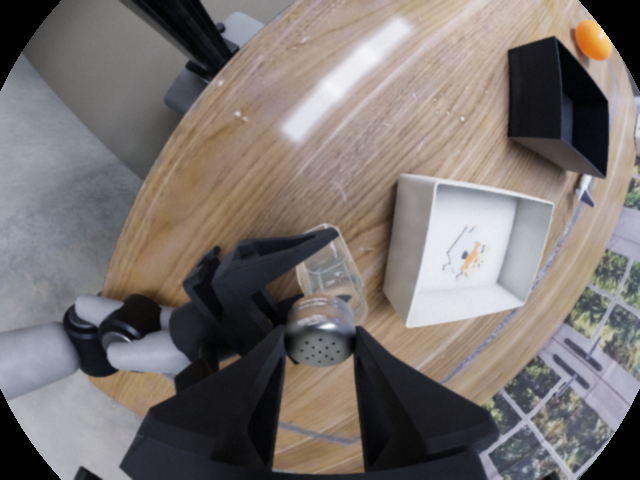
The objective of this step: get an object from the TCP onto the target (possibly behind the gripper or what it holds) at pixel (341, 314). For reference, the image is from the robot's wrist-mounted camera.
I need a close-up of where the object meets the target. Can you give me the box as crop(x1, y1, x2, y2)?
crop(210, 190, 400, 380)
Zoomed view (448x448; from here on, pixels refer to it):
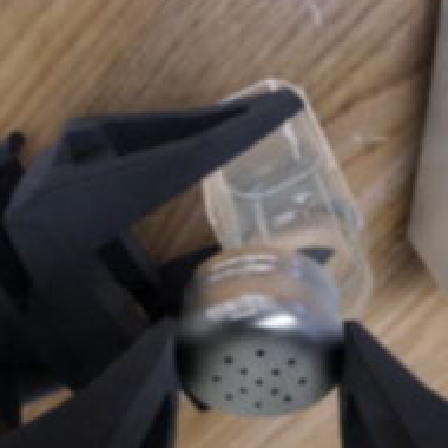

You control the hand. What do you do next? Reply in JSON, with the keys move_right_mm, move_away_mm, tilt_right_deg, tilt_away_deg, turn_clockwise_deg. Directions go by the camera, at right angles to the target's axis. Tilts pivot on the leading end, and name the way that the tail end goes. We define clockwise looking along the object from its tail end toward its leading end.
{"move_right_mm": 10.9, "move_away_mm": 4.2, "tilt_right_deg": 8, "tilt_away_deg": -5, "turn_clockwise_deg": 0}

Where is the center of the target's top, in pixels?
(309, 292)

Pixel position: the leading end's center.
(260, 305)

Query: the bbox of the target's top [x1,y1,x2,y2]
[243, 237, 372, 341]

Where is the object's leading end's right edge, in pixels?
(338, 293)

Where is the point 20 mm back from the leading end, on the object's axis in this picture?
(259, 377)

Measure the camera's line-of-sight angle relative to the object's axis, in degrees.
44°

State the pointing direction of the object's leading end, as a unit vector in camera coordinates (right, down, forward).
[0.01, -0.43, 0.90]

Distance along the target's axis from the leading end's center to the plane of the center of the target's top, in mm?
6 mm

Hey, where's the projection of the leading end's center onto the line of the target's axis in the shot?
(313, 307)

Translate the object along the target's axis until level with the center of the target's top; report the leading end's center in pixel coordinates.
(258, 290)

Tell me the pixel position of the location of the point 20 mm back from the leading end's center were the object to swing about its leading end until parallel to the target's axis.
(272, 369)
